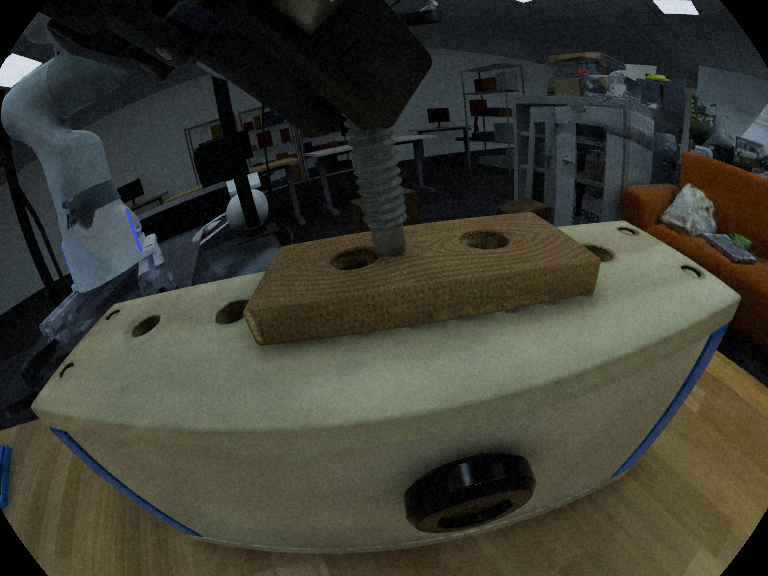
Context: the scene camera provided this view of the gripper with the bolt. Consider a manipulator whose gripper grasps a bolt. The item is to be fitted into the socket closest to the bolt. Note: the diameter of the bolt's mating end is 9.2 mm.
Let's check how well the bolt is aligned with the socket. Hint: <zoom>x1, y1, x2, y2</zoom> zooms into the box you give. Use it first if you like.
<zoom>300, 120, 510, 330</zoom>
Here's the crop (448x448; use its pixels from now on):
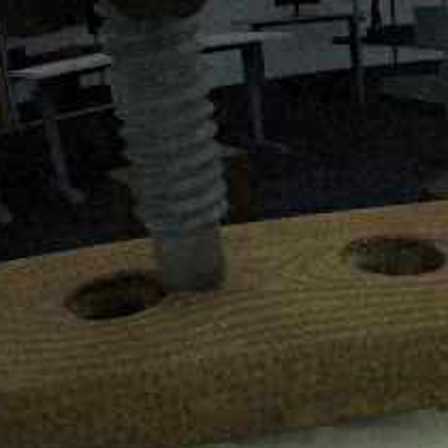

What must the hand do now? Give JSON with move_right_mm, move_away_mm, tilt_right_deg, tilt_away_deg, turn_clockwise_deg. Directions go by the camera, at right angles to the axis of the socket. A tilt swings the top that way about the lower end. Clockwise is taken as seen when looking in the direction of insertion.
{"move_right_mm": -9.8, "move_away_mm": 0.1, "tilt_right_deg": 2, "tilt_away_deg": 2, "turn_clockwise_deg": 0}
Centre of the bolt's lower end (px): (193, 277)
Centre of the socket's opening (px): (116, 293)
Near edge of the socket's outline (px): (117, 316)

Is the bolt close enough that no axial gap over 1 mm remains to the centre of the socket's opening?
Yes
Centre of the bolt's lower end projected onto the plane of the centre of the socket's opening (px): (194, 280)
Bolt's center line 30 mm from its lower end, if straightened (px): (158, 35)
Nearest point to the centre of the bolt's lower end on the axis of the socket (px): (116, 290)
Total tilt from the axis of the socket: 3°
